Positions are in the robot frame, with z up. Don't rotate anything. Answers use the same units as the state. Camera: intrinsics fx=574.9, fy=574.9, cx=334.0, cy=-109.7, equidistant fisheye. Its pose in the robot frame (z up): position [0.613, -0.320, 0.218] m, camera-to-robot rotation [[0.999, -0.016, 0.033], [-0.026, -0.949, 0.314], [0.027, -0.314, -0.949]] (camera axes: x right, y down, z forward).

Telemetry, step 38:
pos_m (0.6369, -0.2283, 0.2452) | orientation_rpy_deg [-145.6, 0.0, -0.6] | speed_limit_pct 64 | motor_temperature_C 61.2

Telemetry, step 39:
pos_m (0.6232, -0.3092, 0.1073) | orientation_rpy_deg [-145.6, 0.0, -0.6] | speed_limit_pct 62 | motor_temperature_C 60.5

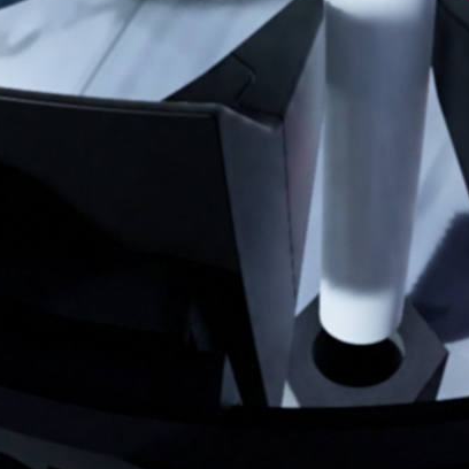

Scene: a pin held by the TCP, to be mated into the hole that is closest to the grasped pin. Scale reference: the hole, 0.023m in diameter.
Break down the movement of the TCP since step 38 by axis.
(-0.0137, -0.0809, -0.1379)
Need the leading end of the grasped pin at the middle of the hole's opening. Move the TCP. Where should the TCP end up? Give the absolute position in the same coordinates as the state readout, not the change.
(0.6223, -0.3198, 0.1076)
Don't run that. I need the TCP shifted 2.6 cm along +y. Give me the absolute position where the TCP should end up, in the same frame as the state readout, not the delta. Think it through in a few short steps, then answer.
Now at (0.6232, -0.3092, 0.1073)
Move by (0.0000, 0.0260, 0.0000)
x: 0.6232 + 0.0000 = 0.6232
y: -0.3092 + 0.0260 = -0.2832
z: 0.1073 + 0.0000 = 0.1073
=> (0.6232, -0.2832, 0.1073)
